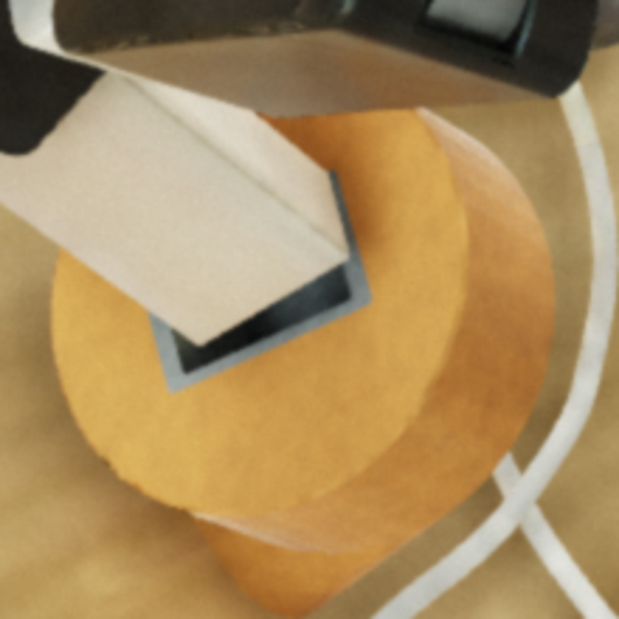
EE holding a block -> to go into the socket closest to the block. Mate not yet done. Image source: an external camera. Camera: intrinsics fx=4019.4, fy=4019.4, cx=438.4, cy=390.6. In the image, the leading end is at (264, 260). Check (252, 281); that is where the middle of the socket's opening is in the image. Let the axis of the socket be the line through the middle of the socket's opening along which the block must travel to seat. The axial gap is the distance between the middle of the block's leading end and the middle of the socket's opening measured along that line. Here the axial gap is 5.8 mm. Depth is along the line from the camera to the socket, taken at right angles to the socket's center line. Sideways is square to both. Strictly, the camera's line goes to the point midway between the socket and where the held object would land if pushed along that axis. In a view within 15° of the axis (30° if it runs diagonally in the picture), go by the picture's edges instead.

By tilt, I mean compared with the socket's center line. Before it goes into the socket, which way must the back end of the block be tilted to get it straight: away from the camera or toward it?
The back end must be tilted 12° toward the camera.
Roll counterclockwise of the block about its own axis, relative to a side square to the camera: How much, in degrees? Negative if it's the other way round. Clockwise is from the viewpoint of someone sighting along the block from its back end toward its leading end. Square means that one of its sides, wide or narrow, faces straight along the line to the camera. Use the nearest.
-29
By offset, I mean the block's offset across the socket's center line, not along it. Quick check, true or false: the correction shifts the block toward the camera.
False
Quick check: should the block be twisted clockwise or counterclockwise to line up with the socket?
clockwise
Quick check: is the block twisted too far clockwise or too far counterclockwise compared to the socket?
counterclockwise
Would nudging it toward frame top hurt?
Yes
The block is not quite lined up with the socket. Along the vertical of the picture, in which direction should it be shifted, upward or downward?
Downward
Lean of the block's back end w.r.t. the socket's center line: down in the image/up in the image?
up
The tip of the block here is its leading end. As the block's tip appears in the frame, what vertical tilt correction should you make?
Tip tilted up
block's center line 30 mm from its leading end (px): (123, 151)
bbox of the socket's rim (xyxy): [154, 187, 352, 375]
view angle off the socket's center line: 32°
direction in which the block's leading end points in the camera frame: [0.53, 0.41, 0.75]
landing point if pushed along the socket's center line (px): (286, 271)
